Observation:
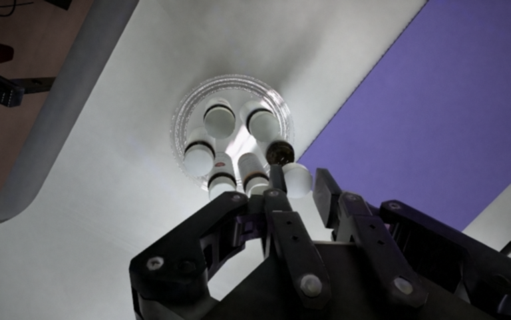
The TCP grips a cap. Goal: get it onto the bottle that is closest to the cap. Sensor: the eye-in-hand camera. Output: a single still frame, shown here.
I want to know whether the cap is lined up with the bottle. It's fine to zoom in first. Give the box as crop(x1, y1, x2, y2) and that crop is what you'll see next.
crop(240, 120, 340, 220)
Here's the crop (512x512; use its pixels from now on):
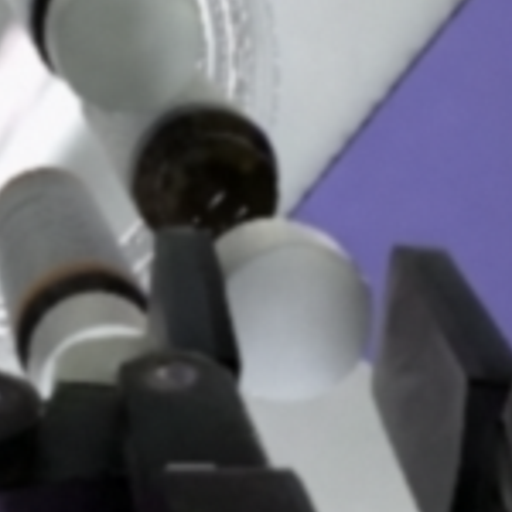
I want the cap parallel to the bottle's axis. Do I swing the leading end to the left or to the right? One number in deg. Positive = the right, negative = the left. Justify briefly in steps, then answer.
Leading end at [267, 291]
10 mm back along its center line: [286, 314]
If it were straight, that would be at [289, 321]
The difference has a component of 3.8 px to the left
At about 7.57 px/mm, that's 3.8 / 7.57 = 0.5 mm
Its rear end leans asin(0.5 / 10) = 3° that way, so its leading end points to the right
So: -3
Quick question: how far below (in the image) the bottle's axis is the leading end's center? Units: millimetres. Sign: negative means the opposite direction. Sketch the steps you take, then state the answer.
Leading end at [267, 291], bottle at [221, 200]
Gap along the axis ≈ 27.0 mm
Pushed straight on, it lands at [218, 225]
Its miss has a component of 24.8 px toward the bottom of the picture
Scale that way ≈ 6.15 px/mm
Offset = 24.8 / 6.15 = 4.0 mm
So: 4.0
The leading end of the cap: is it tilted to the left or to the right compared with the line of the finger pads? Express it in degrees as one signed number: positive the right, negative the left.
-5
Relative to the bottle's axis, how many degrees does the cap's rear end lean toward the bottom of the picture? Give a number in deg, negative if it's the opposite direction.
-6
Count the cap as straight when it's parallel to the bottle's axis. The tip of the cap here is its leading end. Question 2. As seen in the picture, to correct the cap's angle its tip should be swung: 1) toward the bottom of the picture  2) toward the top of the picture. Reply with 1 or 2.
2
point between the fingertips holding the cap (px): [285, 304]
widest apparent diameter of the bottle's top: 119 px
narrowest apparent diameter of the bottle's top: 108 px
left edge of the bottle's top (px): [162, 203]
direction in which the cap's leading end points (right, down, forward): [-0.10, -0.23, 0.97]
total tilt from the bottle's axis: 6°
